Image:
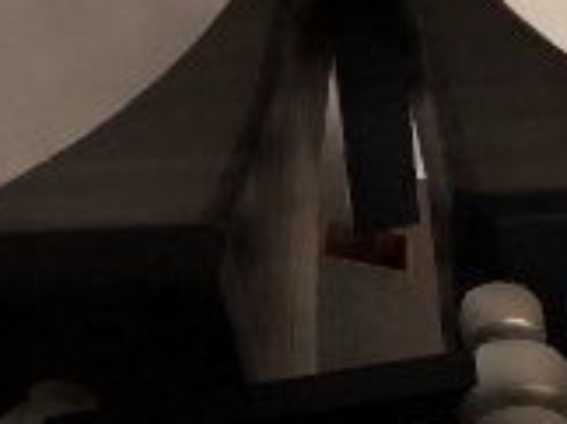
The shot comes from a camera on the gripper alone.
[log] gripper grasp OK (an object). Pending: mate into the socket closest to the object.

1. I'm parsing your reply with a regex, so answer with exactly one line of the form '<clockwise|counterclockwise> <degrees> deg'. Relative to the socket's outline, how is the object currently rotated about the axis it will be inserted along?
counterclockwise 13 deg
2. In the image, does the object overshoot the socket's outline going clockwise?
No.
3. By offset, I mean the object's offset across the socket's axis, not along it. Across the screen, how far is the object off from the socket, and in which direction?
2.2 mm to the right
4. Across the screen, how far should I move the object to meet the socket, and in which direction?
2.2 mm to the left
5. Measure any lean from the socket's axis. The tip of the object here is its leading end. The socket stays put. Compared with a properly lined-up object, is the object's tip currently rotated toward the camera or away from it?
The tip is rotated 10° away from the camera.
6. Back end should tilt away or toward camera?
away
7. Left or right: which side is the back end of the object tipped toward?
Left
